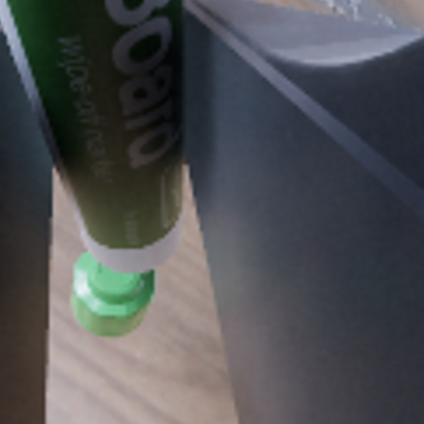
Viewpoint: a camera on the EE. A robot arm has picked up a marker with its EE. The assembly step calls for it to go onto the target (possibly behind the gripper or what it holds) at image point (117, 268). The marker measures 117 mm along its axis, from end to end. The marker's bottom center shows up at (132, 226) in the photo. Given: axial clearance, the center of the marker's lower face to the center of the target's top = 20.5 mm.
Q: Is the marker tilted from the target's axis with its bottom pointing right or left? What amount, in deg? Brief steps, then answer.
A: Bottom at (132, 226)
50 mm back along its center line: (105, 79)
If it were straight, that would be at (165, 80)
The difference has a component of 59.0 px left
At about 8.93 px/mm, that's 59.0 / 8.93 = 6.6 mm
Its back end leans asin(6.6 / 50) = 8° that way, so its bottom points right
Final answer: right, 8 degrees
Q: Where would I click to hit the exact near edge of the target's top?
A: (111, 294)
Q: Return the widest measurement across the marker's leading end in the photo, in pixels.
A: 102 px
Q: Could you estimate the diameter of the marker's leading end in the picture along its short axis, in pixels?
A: 94 px
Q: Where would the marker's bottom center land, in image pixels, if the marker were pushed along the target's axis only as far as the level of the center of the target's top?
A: (124, 260)
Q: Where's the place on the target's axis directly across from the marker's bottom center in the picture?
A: (124, 236)
